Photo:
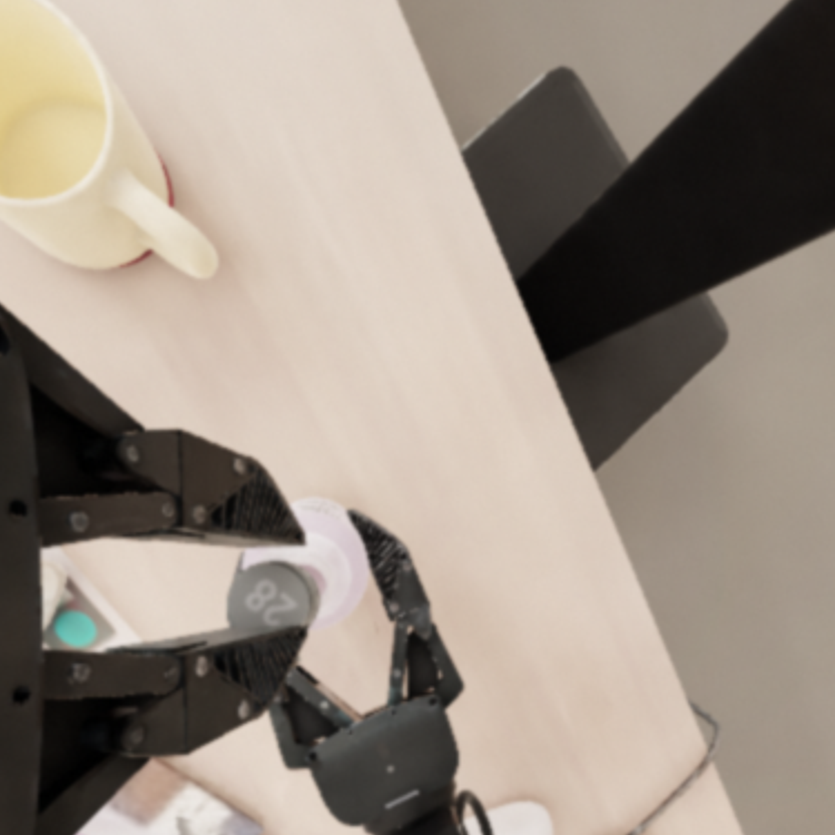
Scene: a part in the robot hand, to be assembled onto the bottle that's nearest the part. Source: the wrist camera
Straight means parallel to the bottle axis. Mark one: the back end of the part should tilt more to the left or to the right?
right
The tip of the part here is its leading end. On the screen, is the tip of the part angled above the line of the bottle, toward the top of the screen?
No
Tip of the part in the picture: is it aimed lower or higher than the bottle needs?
lower
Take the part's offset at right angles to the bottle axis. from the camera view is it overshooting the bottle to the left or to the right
to the left
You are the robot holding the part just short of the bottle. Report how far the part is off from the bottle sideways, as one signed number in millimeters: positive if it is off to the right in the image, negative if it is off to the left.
-6.6 mm
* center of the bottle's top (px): (301, 588)
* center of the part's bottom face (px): (280, 600)
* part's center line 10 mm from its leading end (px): (273, 601)
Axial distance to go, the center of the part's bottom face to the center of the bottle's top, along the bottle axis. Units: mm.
Can't tell exactly from nearly end-on: probably 17 to 41 mm. A side view would settle it.
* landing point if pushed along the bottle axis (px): (285, 587)
